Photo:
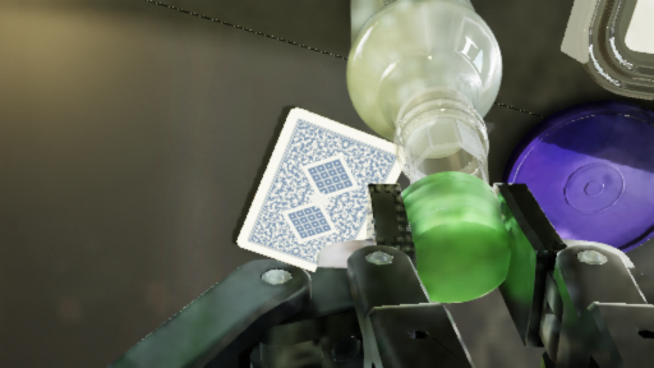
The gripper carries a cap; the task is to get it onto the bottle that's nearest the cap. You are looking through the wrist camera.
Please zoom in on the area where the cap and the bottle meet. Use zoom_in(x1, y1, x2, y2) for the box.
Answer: zoom_in(360, 120, 540, 300)
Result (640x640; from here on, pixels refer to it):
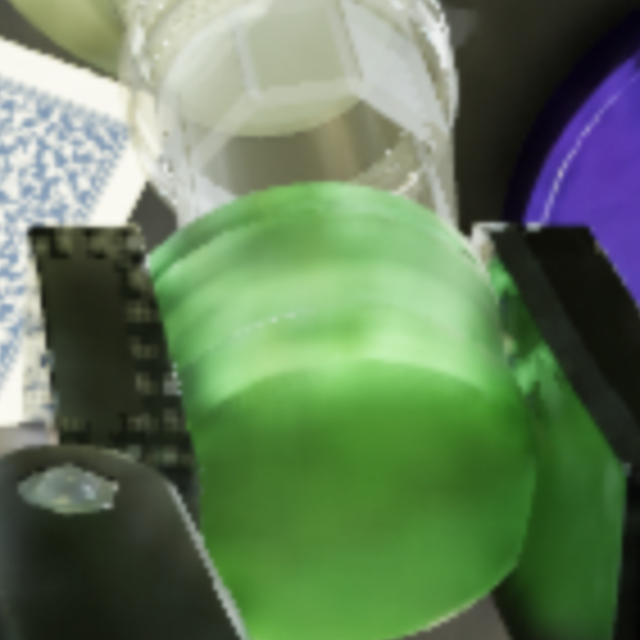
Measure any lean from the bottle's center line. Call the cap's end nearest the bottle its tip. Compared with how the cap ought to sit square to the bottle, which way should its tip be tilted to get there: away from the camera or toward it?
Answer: Away from the camera
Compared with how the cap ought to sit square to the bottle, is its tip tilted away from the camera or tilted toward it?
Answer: Toward it
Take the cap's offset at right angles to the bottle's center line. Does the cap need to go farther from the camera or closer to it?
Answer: Closer to the camera, by 4 mm.
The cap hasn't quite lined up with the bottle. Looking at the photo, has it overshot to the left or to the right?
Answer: It has overshot to the left.
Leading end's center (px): (302, 330)
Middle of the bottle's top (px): (316, 204)
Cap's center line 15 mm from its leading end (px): (335, 488)
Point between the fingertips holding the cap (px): (289, 351)
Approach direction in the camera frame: [0.03, -0.50, 0.86]
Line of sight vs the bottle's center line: 30.6°
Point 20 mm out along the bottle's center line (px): (355, 364)
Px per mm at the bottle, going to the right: 14.8
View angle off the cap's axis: 41.2°
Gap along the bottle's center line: 0.009 m
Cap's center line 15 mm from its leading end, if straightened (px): (331, 462)
